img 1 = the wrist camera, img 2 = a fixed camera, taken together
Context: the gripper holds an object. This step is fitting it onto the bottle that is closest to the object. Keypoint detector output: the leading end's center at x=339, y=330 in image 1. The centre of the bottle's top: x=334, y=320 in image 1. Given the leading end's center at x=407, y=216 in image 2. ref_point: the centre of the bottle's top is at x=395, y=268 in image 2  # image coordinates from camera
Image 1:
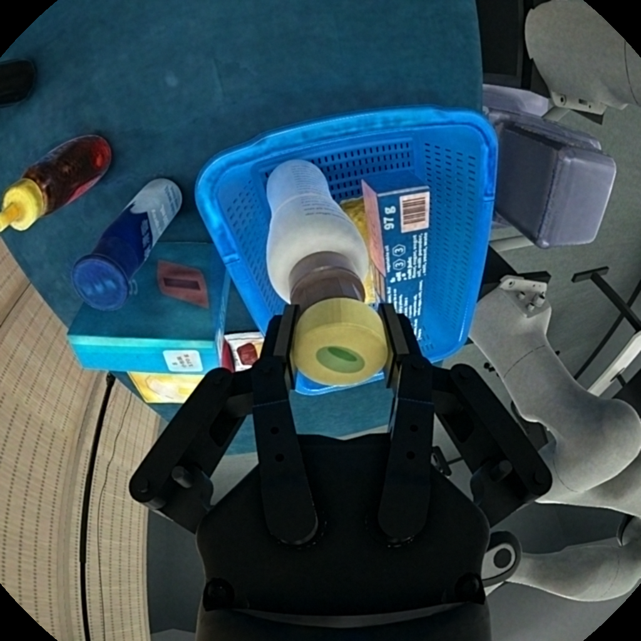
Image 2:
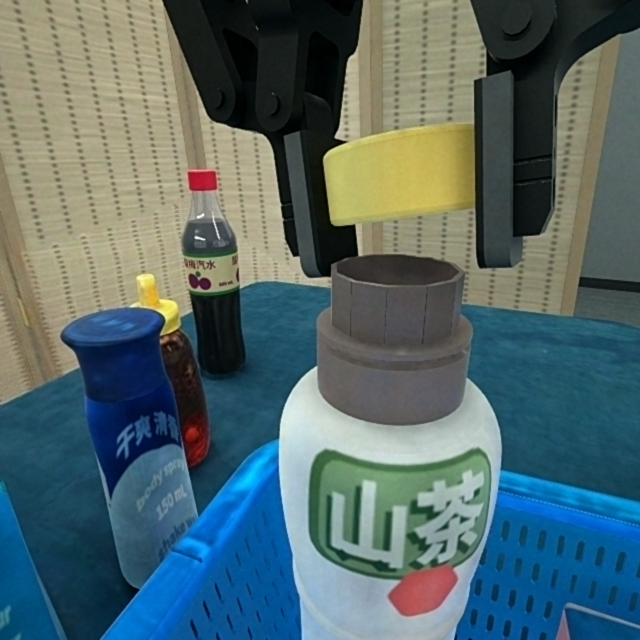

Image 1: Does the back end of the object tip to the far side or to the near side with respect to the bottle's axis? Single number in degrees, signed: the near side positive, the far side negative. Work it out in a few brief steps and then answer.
Leading end at x=339, y=330
10 mm back along its center line: x=340, y=346
If it were straight, that would be at x=344, y=347
The difference has a component of 1.3 px to the near side
At about 1.4 px/mm, that's 1.3 / 1.4 = 0.9 mm
Its back end leans asin(0.9 / 10) = 5° that way, so its leading end points to the far side
Answer: 5
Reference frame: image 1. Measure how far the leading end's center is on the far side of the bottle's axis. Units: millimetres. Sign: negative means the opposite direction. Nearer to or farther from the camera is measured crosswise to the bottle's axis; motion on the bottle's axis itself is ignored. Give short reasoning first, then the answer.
Image 1: leading end at x=339, y=330, bottle at x=334, y=320
Image 2: leading end at x=407, y=216, bottle at x=395, y=268
Let g be the gap along the axis, d the offset away from image 1's camera, and s the offset to the right in image 1
s ≈ 1.4 mm
In image 1 it looks 5.2 mm out along the axis: 0.72 g + 0.69 d = 5.2
In image 2 it looks 13.5 mm out along the axis: 0.97 g - 0.24 d - 0.04 s = 13.5
Solving: g = 12.6 mm, d = -5.6 mm
Answer: -5.6
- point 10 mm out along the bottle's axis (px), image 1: x=338, y=335
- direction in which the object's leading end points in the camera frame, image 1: [0.02, -0.67, 0.75]
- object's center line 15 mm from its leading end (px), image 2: x=402, y=155
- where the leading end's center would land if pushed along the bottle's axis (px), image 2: x=404, y=263
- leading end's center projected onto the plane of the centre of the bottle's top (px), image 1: x=334, y=312
